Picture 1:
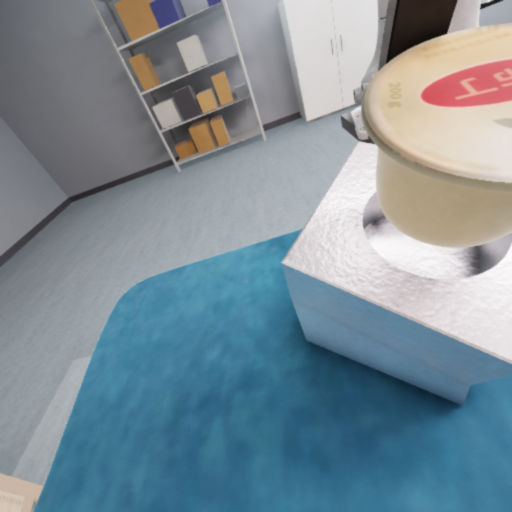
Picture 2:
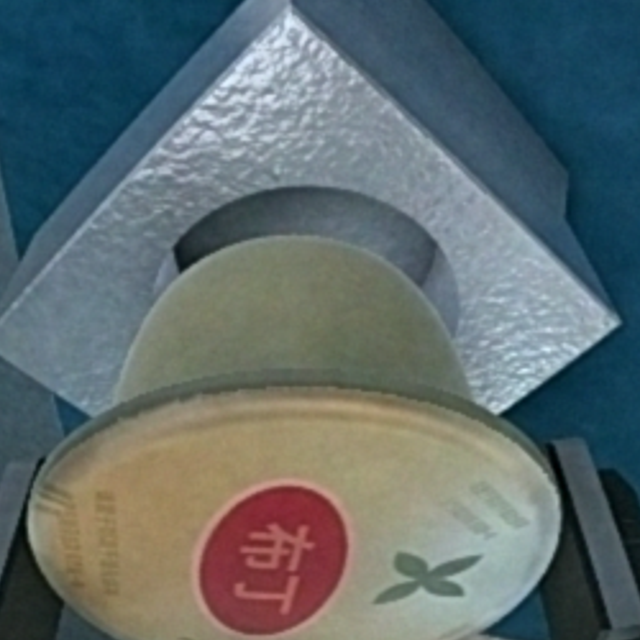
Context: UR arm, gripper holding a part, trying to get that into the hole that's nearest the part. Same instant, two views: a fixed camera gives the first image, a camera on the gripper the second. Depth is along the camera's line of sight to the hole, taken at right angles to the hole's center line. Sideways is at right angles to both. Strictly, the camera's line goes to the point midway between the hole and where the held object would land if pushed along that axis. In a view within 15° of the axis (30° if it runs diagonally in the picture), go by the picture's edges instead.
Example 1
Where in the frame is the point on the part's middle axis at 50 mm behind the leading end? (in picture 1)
(500, 87)

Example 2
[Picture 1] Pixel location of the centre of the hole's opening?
(431, 221)

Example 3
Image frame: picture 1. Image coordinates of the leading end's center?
(442, 199)

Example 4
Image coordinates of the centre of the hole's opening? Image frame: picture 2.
(306, 322)

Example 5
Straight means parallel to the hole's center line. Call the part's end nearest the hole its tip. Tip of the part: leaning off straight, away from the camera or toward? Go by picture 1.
Away

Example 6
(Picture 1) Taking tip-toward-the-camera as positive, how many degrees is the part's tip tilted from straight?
-2 degrees

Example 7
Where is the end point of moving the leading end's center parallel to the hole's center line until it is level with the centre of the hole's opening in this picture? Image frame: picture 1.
(433, 215)

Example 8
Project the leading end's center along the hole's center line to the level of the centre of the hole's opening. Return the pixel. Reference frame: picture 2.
(292, 312)

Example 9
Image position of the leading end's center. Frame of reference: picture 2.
(292, 348)

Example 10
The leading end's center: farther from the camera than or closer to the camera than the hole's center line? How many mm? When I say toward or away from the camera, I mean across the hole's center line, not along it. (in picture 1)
Farther, 3.8 mm

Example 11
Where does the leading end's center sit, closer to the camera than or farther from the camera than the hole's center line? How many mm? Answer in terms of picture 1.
Farther, 3.8 mm

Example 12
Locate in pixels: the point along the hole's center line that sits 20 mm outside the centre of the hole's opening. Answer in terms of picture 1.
(447, 192)

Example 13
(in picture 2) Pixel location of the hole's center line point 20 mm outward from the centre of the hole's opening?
(307, 389)

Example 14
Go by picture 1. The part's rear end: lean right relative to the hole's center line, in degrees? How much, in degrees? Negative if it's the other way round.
-1

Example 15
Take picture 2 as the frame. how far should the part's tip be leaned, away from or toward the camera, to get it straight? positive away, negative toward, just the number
+2°

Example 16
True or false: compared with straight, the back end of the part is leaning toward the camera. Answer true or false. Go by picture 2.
false
